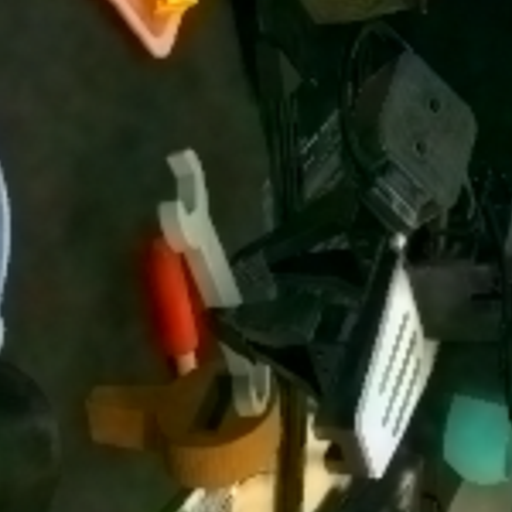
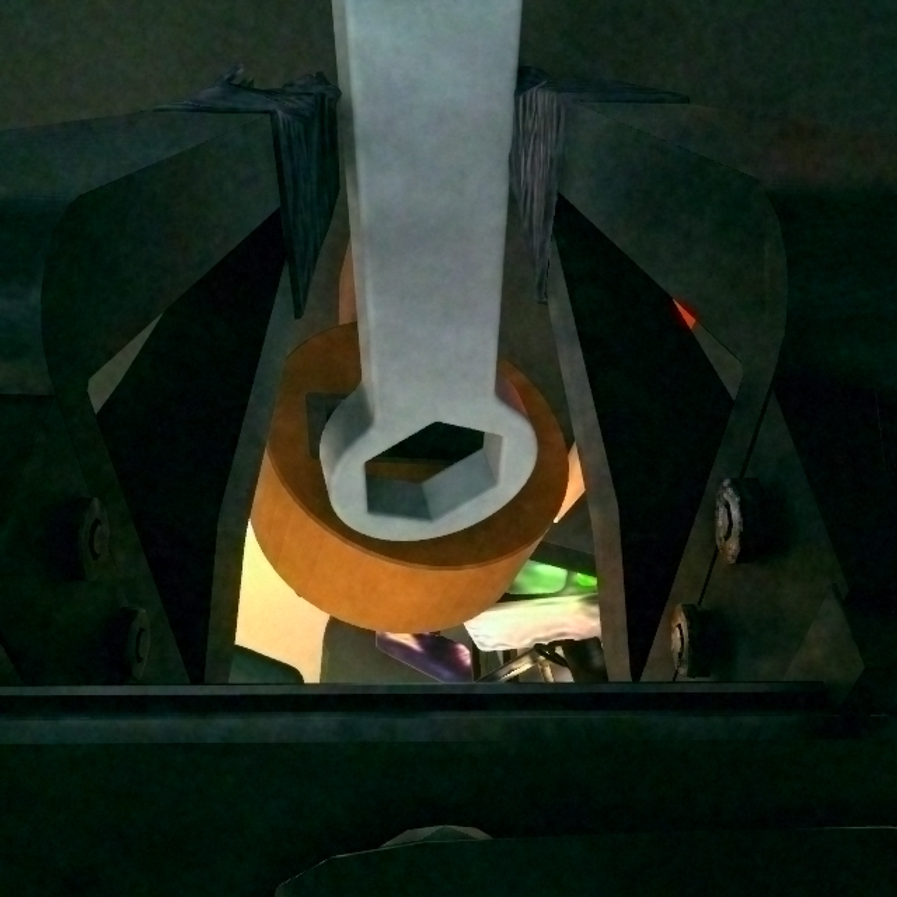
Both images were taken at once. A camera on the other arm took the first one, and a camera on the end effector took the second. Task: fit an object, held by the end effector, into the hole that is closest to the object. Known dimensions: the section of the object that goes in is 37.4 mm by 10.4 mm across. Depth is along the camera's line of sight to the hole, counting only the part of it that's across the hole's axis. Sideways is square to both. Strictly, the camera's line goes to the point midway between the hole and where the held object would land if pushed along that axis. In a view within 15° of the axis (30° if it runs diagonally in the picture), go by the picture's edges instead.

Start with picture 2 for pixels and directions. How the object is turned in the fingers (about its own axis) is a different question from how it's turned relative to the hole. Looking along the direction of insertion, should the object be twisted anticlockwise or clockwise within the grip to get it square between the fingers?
clockwise

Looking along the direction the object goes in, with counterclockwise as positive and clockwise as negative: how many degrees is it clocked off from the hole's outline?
6.2°

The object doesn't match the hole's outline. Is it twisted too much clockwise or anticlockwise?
anticlockwise

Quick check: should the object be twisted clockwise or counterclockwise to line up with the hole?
clockwise

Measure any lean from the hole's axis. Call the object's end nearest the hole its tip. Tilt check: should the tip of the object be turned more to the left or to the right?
left

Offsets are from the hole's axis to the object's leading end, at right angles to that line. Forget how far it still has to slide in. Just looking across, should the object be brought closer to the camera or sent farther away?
farther away
